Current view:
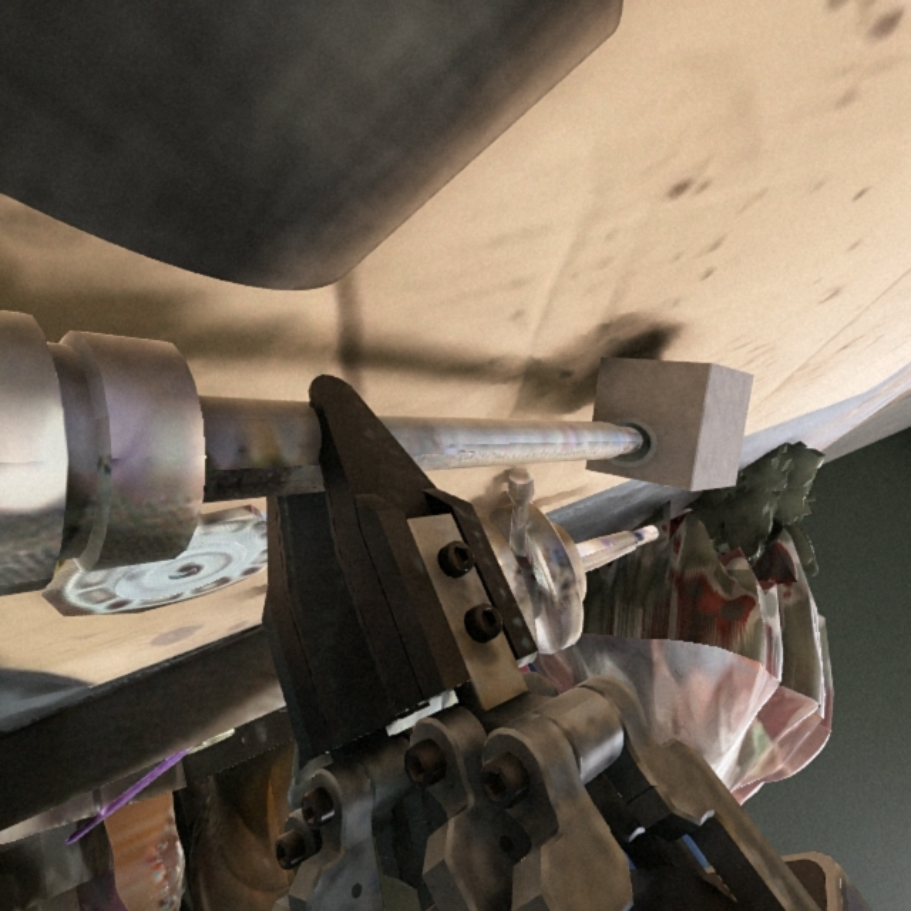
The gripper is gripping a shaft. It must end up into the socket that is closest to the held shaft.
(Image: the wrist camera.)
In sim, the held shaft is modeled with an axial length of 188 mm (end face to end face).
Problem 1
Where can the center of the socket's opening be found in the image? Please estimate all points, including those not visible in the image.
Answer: (625, 442)
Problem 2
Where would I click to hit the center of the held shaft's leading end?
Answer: (625, 439)
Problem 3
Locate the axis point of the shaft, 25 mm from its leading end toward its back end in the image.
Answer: (588, 441)
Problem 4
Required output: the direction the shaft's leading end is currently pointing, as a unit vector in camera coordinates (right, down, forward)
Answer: [0.68, -0.03, 0.74]
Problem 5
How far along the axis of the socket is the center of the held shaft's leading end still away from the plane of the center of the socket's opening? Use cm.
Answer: 0.4 cm
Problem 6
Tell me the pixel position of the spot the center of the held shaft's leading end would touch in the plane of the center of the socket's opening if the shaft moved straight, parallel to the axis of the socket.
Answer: (630, 440)
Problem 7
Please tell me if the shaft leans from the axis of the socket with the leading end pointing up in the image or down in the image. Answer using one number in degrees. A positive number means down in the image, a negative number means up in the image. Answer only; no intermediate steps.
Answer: -1
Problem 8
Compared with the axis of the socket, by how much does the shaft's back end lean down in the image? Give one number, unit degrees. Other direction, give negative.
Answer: 1
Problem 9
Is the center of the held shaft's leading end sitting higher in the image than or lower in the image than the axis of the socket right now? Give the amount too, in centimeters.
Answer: higher, 0.1 cm
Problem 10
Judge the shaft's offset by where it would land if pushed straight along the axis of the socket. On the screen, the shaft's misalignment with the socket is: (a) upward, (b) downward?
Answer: (a) upward
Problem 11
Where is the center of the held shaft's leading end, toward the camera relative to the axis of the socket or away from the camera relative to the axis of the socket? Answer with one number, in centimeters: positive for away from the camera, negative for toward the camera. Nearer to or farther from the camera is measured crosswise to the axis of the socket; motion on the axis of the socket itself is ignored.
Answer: -0.2
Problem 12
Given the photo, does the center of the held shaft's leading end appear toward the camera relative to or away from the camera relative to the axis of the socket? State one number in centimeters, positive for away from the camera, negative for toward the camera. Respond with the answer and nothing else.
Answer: -0.2
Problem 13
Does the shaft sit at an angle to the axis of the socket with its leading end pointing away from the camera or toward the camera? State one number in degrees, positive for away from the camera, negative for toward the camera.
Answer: 1
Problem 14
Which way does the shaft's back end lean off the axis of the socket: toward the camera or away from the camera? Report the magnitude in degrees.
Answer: toward, 1°
